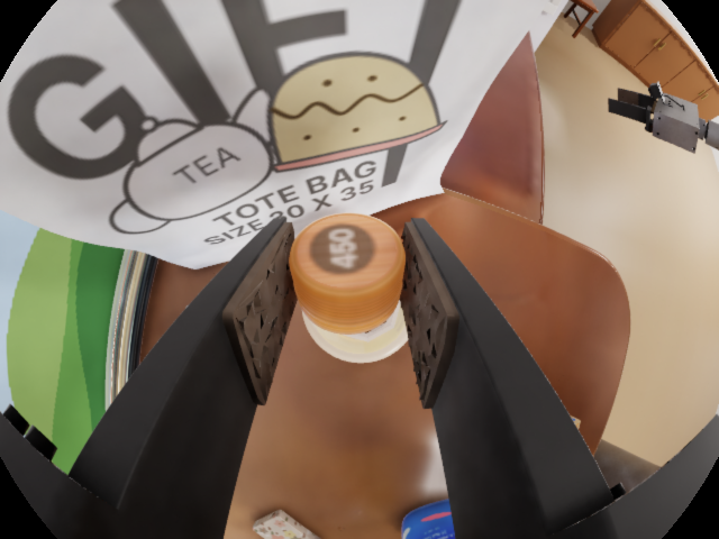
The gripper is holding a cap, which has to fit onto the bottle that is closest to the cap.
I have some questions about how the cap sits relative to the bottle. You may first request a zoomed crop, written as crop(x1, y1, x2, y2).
crop(290, 210, 450, 370)
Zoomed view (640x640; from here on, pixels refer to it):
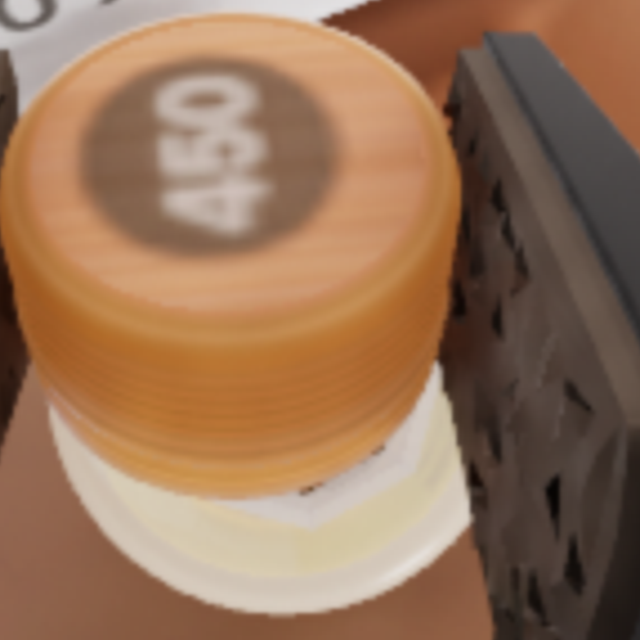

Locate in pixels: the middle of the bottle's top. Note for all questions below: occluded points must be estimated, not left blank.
[294, 377]

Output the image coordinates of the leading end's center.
[234, 316]

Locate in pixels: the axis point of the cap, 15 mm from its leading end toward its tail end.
[228, 188]

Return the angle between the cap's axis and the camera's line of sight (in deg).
35 degrees

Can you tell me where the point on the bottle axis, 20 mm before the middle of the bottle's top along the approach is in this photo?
[302, 378]

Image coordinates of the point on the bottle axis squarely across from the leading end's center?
[298, 377]

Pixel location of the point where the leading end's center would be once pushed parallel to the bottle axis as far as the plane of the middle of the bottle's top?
[237, 322]

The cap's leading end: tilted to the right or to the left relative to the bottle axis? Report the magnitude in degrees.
0 degrees

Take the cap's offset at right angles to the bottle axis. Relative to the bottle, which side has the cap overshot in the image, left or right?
Left

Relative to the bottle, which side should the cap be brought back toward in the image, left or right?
Right

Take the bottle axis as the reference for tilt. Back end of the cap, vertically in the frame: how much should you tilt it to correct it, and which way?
32°, down

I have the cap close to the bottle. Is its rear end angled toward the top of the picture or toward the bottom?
Top

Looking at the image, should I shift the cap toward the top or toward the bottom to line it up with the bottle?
Shift it toward the bottom of the image.
